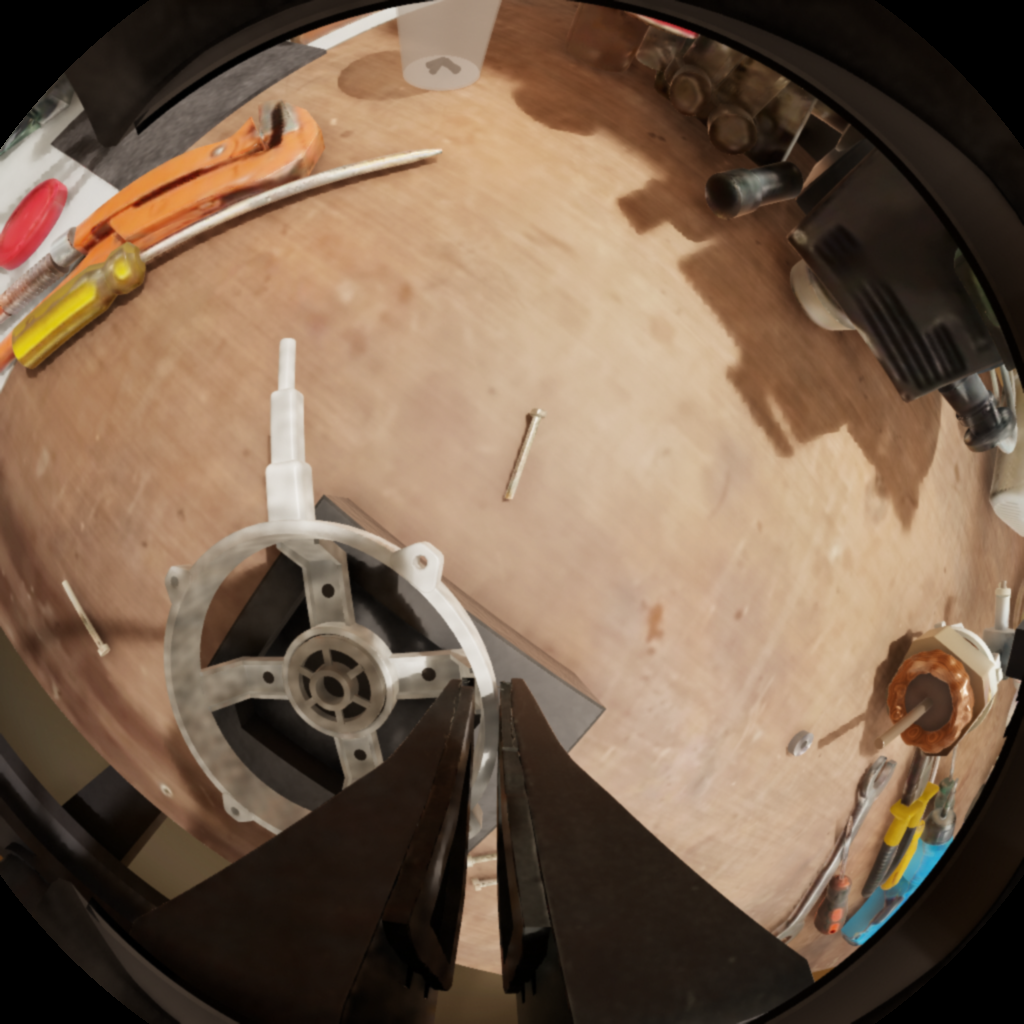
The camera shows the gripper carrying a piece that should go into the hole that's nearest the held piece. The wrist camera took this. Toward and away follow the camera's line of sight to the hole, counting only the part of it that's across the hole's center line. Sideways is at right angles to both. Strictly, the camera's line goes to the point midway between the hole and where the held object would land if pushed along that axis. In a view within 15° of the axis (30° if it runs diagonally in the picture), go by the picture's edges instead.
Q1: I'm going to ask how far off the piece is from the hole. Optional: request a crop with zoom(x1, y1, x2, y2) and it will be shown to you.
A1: zoom(40, 370, 630, 960)
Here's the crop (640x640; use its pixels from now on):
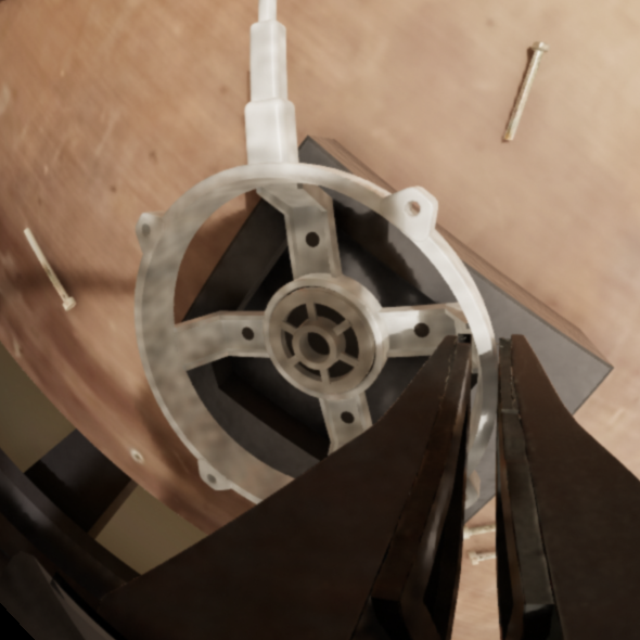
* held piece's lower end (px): (331, 331)
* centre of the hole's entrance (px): (340, 368)
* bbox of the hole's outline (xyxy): [197, 204, 505, 492]
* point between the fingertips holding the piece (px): (485, 358)
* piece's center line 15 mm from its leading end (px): (310, 350)
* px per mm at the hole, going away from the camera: 2.9
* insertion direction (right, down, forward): [-0.17, 0.00, 0.99]
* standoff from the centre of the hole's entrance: 7.6 mm
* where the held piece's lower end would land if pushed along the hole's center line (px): (336, 321)
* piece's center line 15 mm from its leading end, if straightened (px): (319, 353)
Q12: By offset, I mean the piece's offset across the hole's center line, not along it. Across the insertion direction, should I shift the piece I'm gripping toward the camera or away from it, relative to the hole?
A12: I should shift it away from the camera.
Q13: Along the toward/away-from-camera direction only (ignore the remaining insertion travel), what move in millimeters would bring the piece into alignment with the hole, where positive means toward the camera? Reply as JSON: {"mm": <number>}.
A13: {"mm": -13.3}
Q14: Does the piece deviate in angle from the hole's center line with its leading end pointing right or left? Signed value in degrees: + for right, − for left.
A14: 8
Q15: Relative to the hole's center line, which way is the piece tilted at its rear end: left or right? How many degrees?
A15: 8° left
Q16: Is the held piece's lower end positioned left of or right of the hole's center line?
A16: left
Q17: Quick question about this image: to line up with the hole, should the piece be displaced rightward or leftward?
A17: It should be displaced rightward.
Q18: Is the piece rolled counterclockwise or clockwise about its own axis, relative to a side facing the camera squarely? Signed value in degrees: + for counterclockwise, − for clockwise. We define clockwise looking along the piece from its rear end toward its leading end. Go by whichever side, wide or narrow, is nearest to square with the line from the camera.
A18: 7
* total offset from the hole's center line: 14.8 mm
